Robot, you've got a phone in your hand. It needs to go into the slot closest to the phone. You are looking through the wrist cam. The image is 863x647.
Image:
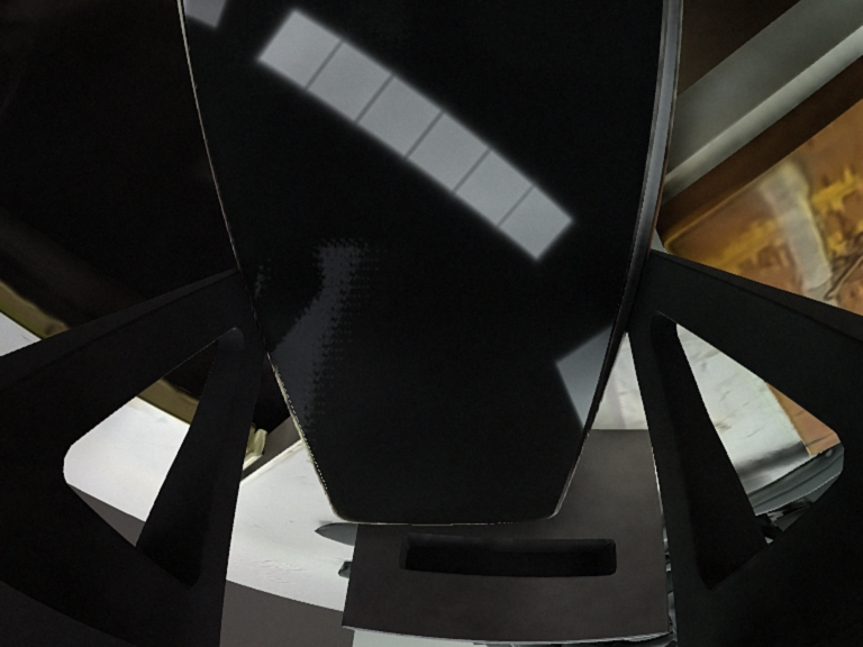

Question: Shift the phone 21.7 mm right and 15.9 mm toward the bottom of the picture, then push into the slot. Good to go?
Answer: No. Swing the phone's tail end 10 deg toward the bottom of the picture, pivoting on its leading end. Twist it 5 deg clockwise, as seen from its tail end. Then make that move, and guide it straight in.

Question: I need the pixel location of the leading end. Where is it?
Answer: (447, 511)

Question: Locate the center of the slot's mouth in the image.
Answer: (510, 557)

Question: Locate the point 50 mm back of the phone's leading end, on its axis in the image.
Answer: (445, 423)

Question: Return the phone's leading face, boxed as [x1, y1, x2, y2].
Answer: [344, 492, 551, 524]

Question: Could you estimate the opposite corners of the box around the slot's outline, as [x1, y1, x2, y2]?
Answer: [397, 531, 617, 575]

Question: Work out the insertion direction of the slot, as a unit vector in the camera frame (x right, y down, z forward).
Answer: [0.04, 0.66, 0.75]

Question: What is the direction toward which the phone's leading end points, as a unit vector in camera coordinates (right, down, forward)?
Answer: [0.04, 0.78, 0.63]

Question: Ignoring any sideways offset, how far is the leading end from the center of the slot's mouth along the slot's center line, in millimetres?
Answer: Hard to tell from nearly end-on: probably 2 to 19 mm. A look from the side would settle it.

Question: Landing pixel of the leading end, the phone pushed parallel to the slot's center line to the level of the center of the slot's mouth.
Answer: (447, 517)
